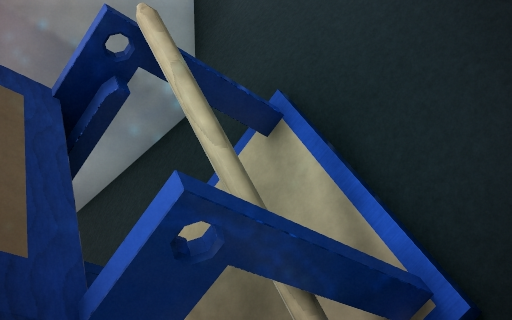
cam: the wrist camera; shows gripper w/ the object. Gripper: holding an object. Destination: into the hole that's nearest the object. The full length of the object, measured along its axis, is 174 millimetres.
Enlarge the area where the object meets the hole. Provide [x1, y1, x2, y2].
[100, 0, 210, 110]
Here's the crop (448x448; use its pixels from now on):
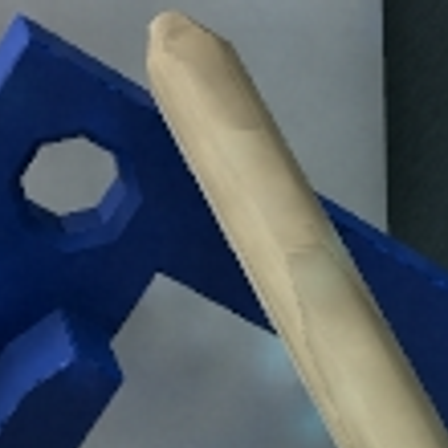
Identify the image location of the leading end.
(167, 23)
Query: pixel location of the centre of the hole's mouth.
(75, 190)
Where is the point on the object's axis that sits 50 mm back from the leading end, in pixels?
(391, 437)
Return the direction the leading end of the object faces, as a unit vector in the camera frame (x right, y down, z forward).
[-0.45, -0.80, 0.40]
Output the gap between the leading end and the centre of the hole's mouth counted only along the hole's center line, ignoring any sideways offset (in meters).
0.0083 m
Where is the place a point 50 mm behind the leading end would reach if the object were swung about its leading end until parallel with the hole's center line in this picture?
(295, 235)
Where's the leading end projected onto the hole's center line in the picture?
(89, 222)
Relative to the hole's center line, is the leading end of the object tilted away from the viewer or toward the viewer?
toward
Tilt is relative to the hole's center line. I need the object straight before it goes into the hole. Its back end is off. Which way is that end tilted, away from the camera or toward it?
Away from the camera.
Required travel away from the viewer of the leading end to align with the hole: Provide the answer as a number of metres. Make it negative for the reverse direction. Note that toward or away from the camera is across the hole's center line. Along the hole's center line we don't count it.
0.0141
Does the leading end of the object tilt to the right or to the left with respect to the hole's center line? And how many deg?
left, 0.4°
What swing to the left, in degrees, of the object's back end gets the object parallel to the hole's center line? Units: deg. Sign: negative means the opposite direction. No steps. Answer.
0.4
